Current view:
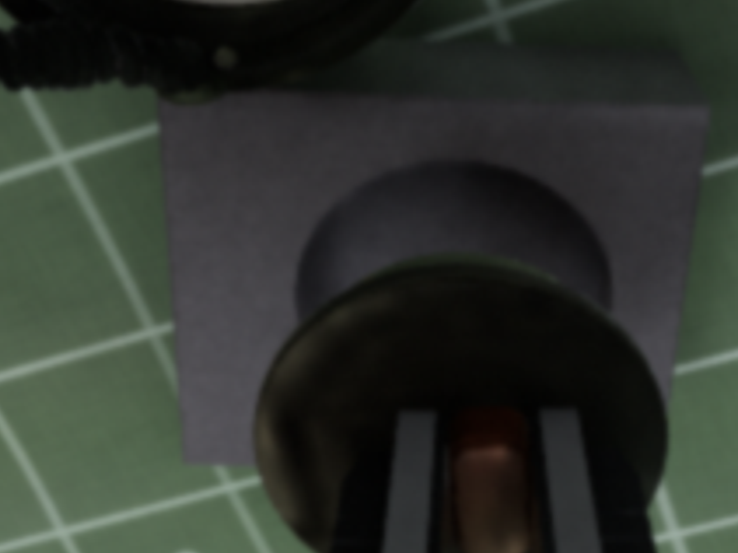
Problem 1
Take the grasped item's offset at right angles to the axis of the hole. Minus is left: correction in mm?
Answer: -1.1 mm

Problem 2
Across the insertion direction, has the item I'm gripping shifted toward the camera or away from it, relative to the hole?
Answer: It has shifted toward the camera.
